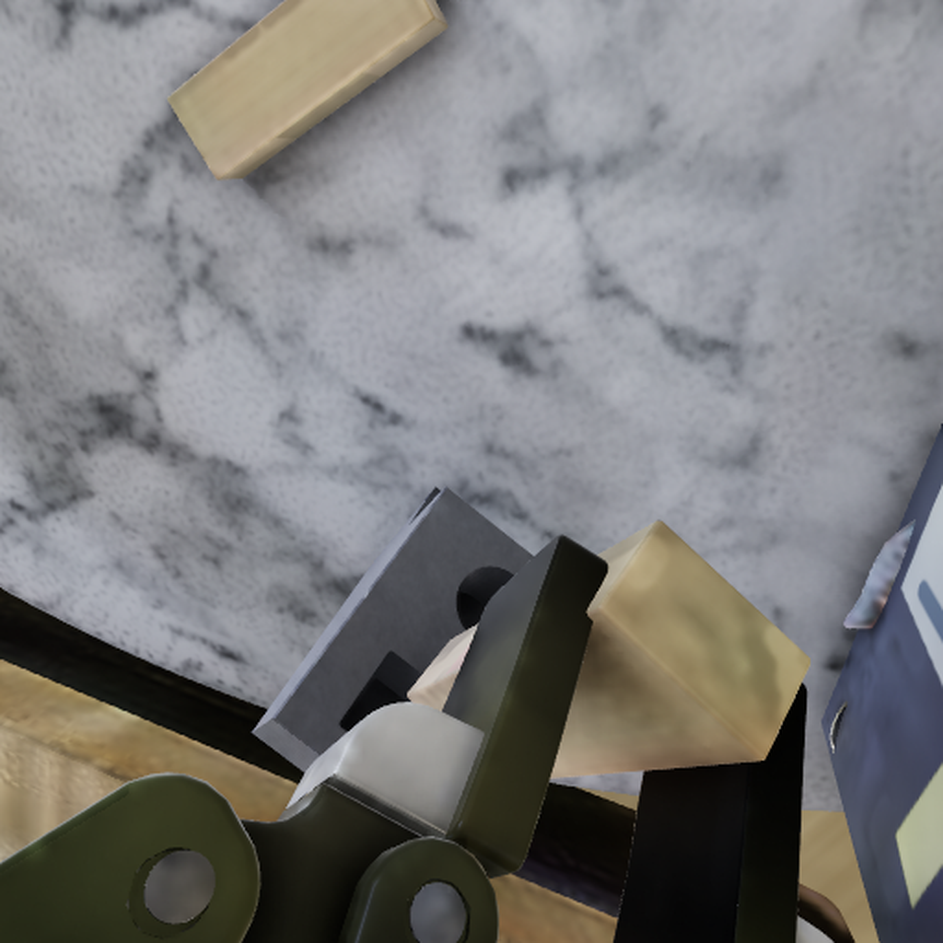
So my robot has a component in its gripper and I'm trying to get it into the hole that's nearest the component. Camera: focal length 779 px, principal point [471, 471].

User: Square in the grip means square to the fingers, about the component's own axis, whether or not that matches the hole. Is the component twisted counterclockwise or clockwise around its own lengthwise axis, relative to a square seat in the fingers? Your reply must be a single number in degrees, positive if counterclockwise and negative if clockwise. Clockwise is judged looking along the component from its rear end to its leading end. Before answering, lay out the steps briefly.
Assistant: Across its leading end, its midline runs from [428, 666] to [521, 752]
Square in the fingers, that would run from [421, 677] to [527, 740]
So it's rolled about 12° clockwise
Answer: -12
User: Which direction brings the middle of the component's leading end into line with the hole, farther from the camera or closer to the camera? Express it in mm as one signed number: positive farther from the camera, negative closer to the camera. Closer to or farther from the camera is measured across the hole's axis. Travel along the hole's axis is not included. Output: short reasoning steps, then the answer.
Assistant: Leading end at [475, 709], hole at [417, 726]
Gap along the axis ≈ 27.1 mm
Pushed straight in, it lands at [430, 723]
Its miss has a component of 12.5 px farther from the camera
Scale that way ≈ 4.32 px/mm
Offset = 12.5 / 4.32 = 2.9 mm
Answer: -2.9
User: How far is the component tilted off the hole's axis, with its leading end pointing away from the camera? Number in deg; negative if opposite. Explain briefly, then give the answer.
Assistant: If it were straight, the component would be seen about 23° from end-on
It's seen about 22° from end-on
Its rear end leans 23 - 22 = 1° closer to the camera, so its leading end points farther from the camera
Answer: 1
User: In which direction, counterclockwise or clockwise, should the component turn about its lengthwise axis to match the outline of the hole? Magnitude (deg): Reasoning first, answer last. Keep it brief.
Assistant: Across its leading end, its midline runs from [428, 666] to [521, 752]
Matched to the hole, that would run from [424, 671] to [524, 747]
So it's rolled about 5° clockwise
Answer: Counterclockwise, 5 deg
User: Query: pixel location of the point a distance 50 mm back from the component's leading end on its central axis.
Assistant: [604, 668]
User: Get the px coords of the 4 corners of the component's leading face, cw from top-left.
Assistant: [451, 638], [541, 722], [500, 784], [404, 696]
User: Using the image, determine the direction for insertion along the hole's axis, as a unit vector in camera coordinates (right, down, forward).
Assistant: [-0.36, 0.37, 0.85]
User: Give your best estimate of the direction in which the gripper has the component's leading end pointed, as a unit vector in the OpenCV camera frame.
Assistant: [-0.35, 0.37, 0.86]
